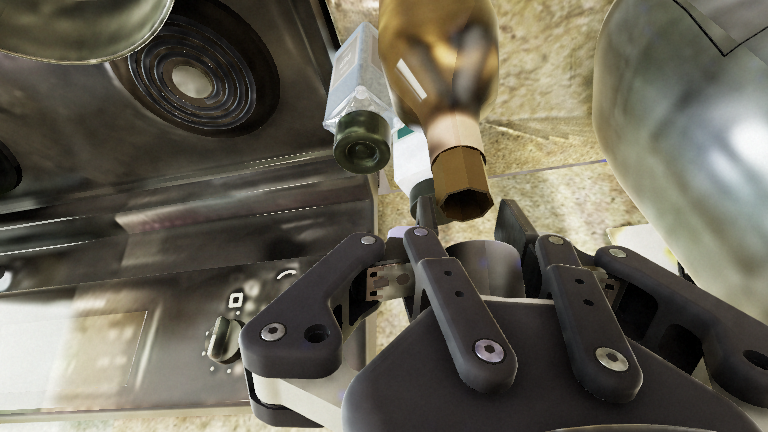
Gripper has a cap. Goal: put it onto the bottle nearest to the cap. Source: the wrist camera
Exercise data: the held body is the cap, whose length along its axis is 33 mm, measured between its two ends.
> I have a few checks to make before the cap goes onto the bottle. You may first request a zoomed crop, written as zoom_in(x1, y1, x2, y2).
zoom_in(390, 130, 610, 350)
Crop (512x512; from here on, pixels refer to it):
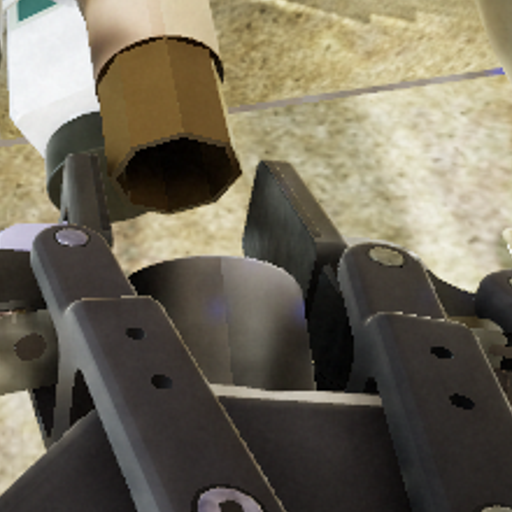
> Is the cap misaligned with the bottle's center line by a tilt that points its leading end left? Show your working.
Leading end at (203, 293)
10 mm back along its center line: (208, 349)
If it were straight, that would be at (213, 347)
The difference has a component of 5.9 px left
At about 6.37 px/mm, that's 5.9 / 6.37 = 0.9 mm
Its back end leans asin(0.9 / 10) = 5° that way, so its leading end points right
=> No
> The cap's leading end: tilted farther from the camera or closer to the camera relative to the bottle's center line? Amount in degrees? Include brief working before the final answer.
If it were straight, the cap would be seen about 60° from end-on
It's seen about 65° from end-on
Its back end leans 65 - 60 = 5° farther from the camera, so its leading end points closer to the camera
=> 5° closer
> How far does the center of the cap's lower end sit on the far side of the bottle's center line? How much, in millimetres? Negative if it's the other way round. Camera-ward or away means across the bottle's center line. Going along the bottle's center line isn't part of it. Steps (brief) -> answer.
Leading end at (203, 293), bottle at (175, 176)
Gap along the axis ≈ 28.8 mm
Pushed straight on, it lands at (179, 162)
Its miss has a component of 13.0 px closer to the camera
Scale that way ≈ 3.23 px/mm
Offset = 13.0 / 3.23 = 4.0 mm
=> -4.0
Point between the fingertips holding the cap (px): (170, 197)
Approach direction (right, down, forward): [0.00, -0.79, 0.61]
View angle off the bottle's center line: 52°
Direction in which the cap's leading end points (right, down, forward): [0.06, -0.85, 0.52]
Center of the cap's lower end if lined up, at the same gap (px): (199, 305)
